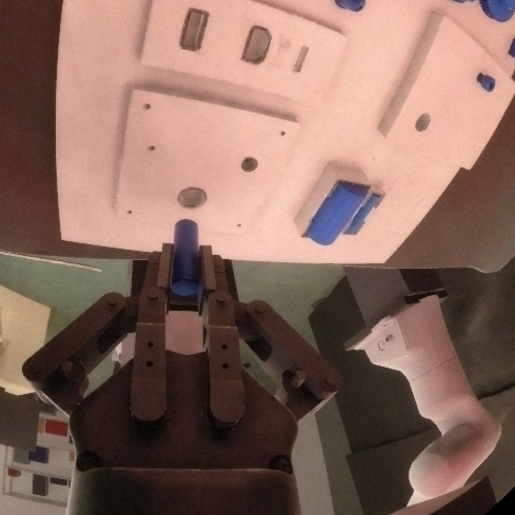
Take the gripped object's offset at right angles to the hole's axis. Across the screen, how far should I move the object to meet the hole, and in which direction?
5.9 mm to the right

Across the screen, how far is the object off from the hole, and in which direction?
5.9 mm to the left

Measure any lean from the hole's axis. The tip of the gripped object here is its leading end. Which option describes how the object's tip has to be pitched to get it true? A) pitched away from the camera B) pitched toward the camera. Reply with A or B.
B

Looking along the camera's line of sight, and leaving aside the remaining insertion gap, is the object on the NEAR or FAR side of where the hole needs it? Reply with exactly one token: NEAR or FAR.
NEAR

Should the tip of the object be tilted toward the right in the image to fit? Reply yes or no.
no

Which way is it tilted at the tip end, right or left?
right
